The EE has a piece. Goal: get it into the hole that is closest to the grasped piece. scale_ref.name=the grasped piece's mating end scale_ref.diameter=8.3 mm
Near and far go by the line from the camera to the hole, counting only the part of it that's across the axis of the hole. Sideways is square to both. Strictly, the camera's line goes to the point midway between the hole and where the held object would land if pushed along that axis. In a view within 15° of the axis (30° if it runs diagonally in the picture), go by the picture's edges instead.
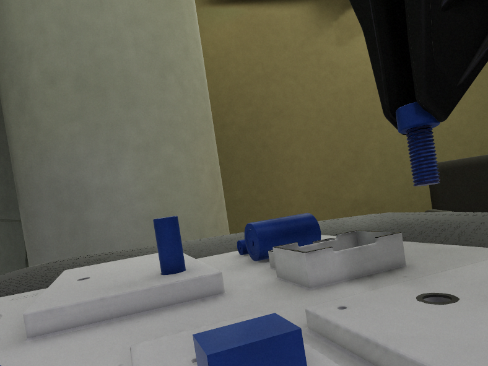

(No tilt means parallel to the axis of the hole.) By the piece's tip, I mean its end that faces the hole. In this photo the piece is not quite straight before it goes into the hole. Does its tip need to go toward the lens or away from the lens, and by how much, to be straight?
Away from the lens, 5.9°
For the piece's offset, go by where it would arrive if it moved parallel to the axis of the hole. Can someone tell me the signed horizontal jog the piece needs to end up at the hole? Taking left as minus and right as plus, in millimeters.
-1.4 mm
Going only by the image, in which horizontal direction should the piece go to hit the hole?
Leftward
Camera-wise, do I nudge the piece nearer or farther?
nearer
